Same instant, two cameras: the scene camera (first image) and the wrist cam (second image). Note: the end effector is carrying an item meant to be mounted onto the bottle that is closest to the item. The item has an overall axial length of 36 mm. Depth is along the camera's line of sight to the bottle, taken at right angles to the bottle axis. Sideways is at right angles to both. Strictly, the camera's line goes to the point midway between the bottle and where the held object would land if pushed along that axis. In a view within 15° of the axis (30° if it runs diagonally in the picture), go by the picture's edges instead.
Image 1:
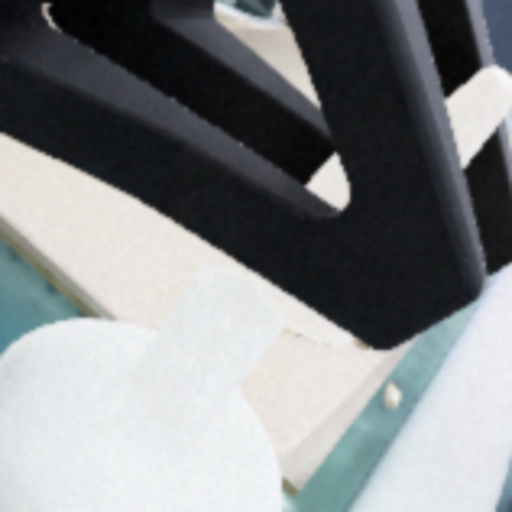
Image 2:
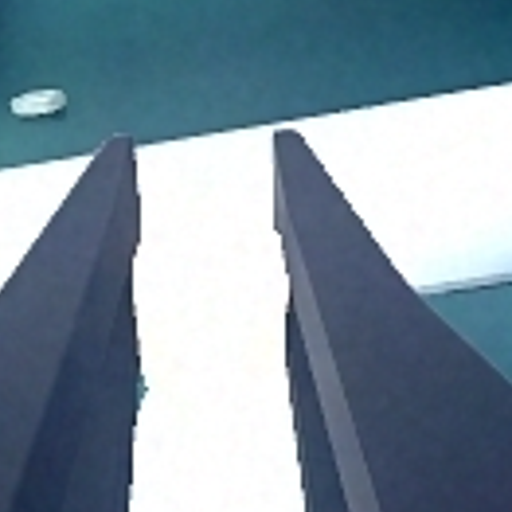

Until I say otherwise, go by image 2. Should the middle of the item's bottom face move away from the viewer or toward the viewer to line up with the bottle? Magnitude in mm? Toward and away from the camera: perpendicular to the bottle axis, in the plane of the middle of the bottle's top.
toward, 6 mm

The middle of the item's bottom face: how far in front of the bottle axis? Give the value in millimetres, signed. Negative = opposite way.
-6

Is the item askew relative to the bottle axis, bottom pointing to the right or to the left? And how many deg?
left, 9.0°

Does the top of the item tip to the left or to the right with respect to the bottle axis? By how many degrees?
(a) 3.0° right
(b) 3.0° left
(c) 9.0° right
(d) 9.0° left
c

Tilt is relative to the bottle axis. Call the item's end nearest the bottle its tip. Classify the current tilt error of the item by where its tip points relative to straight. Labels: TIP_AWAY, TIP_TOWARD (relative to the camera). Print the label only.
TIP_TOWARD

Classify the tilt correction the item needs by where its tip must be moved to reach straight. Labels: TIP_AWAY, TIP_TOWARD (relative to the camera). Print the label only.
TIP_AWAY

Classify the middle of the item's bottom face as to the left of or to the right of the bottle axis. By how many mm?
left, 3 mm

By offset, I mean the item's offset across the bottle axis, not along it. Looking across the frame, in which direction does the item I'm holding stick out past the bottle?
To the left.
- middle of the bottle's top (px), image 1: (242, 299)
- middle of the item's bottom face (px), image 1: (305, 290)
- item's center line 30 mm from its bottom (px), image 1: (473, 120)
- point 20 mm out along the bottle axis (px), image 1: (339, 170)
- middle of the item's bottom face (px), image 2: (214, 351)
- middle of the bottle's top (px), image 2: (268, 403)
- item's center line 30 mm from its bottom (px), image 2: (199, 198)
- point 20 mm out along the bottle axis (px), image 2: (242, 336)
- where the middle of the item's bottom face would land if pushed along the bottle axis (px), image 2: (220, 364)
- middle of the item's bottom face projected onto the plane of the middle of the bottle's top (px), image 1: (287, 314)
